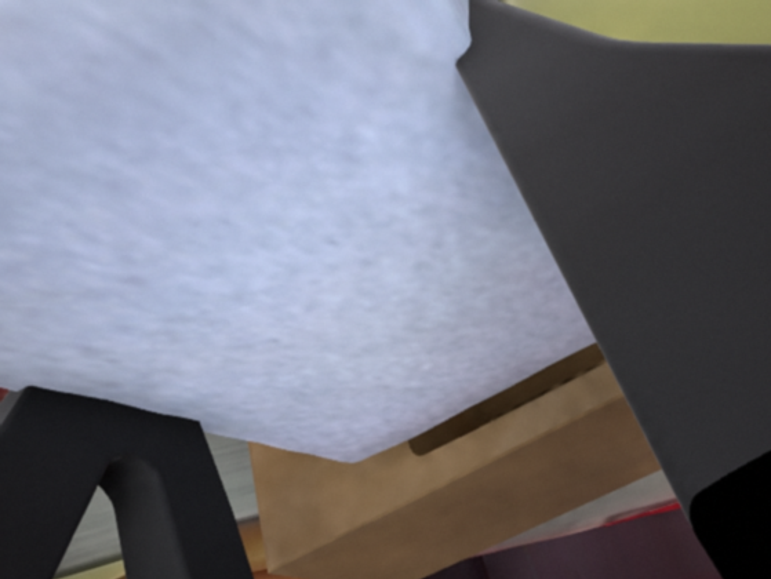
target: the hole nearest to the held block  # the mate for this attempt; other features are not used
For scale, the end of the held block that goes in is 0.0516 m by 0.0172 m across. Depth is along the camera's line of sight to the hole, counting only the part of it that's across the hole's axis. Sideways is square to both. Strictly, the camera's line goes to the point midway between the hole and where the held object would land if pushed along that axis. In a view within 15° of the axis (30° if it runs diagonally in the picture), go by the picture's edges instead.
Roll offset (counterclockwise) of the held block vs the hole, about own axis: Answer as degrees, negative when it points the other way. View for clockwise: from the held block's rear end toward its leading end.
0
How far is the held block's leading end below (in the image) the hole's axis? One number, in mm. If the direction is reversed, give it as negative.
4.1
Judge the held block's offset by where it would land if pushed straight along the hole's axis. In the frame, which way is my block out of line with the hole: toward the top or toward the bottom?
bottom
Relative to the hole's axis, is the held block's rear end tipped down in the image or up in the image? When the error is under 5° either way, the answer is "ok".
ok
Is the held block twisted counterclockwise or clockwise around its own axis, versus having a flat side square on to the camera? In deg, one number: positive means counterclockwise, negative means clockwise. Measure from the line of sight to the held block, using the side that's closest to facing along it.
-35
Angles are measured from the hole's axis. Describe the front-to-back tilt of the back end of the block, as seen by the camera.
Leaning toward the camera
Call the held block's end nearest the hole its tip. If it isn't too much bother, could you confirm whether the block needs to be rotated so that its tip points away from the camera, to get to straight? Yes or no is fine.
No
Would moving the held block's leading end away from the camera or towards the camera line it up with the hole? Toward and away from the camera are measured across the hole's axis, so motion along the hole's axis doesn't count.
Away
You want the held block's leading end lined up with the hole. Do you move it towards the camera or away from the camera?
Away
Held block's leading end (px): (483, 344)
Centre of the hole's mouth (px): (530, 344)
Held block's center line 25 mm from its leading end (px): (401, 295)
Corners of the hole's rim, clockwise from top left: (388, 370), (656, 216), (705, 311), (413, 462)
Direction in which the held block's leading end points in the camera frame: [0.43, 0.24, 0.87]
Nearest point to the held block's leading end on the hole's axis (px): (481, 309)
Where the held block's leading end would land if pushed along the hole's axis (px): (533, 376)
